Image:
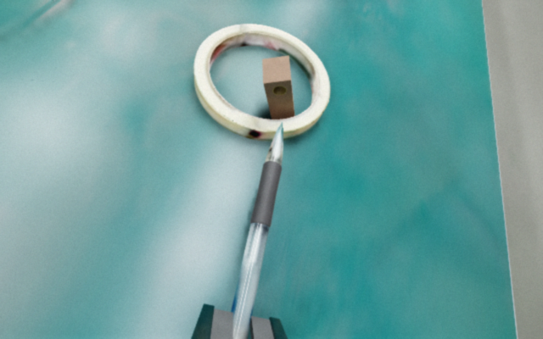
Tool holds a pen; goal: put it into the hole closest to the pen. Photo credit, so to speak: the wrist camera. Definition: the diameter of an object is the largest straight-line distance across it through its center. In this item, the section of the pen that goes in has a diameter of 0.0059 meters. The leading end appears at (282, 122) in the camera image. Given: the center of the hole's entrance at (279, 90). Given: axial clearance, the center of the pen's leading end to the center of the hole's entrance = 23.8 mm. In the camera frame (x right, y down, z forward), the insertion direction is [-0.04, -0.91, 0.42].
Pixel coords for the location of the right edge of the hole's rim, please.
(286, 90)
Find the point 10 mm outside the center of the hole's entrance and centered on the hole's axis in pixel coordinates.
(280, 104)
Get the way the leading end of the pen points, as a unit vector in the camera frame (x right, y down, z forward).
[0.19, -0.89, 0.42]
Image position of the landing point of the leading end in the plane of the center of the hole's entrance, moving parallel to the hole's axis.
(279, 87)
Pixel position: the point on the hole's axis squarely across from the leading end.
(281, 125)
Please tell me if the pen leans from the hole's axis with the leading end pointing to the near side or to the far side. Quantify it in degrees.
1° to the far side
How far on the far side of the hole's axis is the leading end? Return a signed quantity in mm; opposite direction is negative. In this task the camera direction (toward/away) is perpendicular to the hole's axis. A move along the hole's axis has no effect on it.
-2.6
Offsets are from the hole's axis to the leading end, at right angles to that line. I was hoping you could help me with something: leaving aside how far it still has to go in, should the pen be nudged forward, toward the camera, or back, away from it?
back
